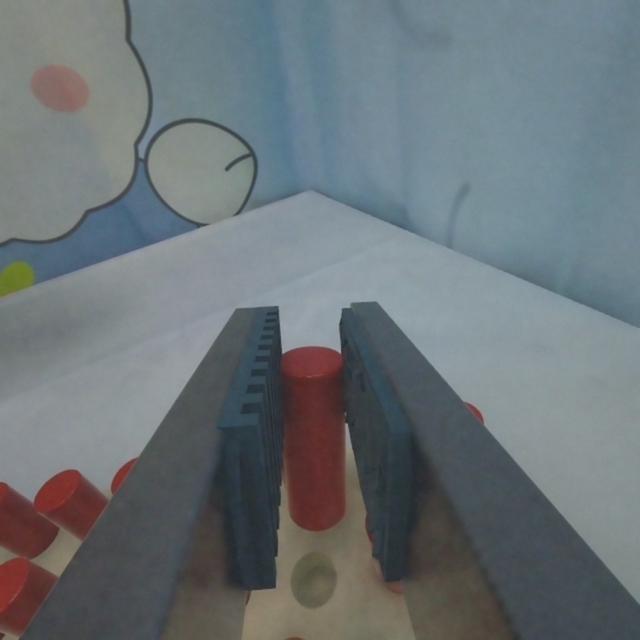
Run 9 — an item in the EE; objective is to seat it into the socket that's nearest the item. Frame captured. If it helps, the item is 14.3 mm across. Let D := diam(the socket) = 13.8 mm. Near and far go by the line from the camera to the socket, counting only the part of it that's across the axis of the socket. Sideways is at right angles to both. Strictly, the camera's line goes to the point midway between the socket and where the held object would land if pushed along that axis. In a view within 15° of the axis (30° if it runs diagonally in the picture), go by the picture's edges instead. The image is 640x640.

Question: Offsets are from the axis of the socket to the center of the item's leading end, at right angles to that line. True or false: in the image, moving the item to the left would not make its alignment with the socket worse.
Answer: True
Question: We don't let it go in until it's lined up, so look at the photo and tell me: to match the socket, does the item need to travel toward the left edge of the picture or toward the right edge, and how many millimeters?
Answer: Toward the left edge, 9.2 mm
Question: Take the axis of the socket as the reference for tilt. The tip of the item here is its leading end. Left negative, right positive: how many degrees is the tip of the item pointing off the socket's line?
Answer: -16°
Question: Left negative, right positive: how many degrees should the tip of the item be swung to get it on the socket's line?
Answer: 16°
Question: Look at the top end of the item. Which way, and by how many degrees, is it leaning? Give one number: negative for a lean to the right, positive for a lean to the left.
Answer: -16°
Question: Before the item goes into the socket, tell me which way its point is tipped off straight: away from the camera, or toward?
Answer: Toward
